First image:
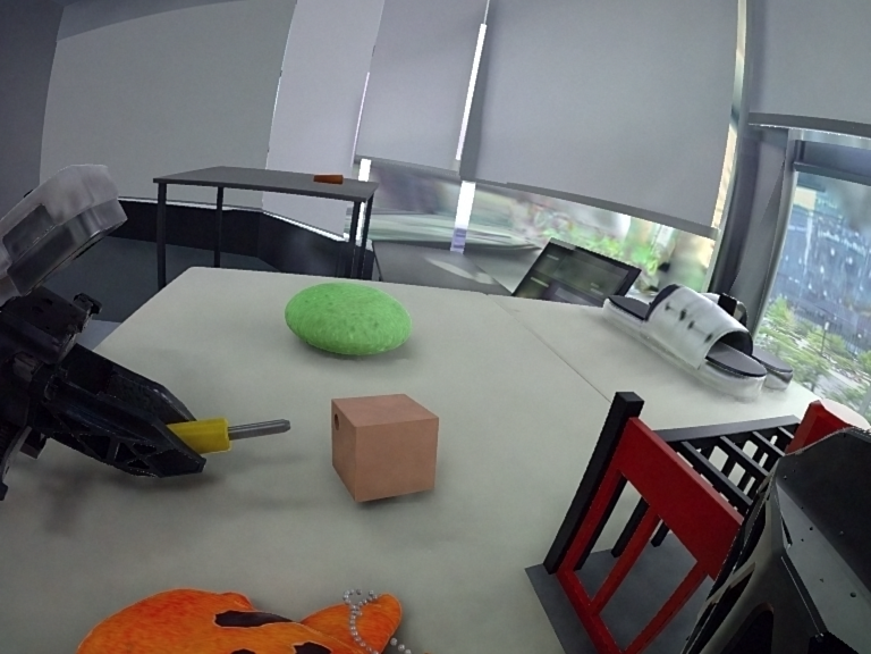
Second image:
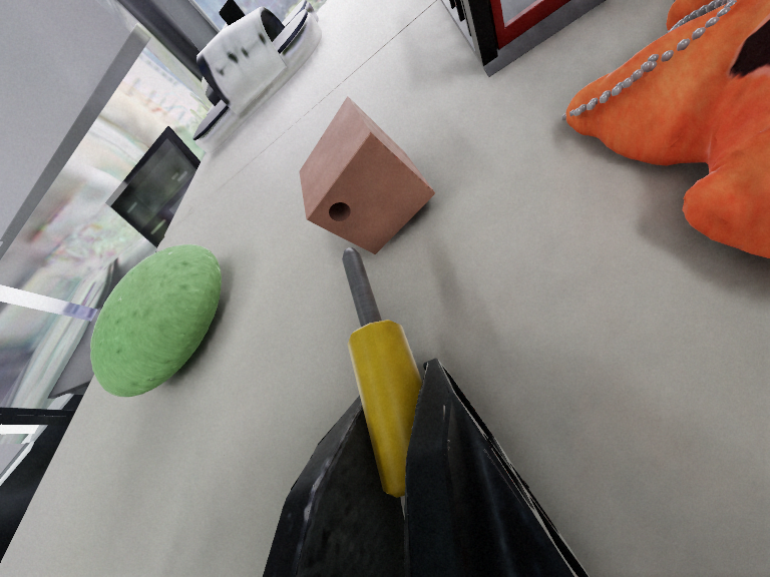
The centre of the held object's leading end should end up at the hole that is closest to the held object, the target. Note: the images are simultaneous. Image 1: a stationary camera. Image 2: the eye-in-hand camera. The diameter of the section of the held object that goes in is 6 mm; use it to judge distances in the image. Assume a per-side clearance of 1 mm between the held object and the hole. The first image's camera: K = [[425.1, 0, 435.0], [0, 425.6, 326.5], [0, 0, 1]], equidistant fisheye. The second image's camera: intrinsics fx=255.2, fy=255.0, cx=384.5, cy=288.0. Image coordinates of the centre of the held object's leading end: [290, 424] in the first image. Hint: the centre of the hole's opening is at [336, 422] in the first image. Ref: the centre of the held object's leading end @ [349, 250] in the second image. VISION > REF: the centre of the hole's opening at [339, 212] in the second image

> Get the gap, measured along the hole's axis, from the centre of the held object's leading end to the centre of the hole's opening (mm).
21.2

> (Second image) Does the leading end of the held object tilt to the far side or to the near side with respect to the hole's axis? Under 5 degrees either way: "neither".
Near side

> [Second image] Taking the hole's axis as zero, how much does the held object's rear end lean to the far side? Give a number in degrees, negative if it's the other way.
+9.0

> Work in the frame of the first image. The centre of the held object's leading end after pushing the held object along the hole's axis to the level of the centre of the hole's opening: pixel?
[336, 421]

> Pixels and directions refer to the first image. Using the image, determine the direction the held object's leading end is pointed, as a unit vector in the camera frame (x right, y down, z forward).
[0.92, -0.12, 0.37]

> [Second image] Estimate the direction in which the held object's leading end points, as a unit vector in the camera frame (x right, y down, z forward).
[-0.30, -0.83, 0.47]

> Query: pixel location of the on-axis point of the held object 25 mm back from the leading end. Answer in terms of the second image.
[370, 321]

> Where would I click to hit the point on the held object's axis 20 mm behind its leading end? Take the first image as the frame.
[246, 431]

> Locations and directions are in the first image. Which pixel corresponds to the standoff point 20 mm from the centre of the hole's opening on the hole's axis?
[293, 425]

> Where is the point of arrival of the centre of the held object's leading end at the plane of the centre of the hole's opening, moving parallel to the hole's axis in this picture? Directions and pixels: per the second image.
[338, 212]

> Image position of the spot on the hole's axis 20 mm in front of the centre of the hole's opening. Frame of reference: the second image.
[350, 247]
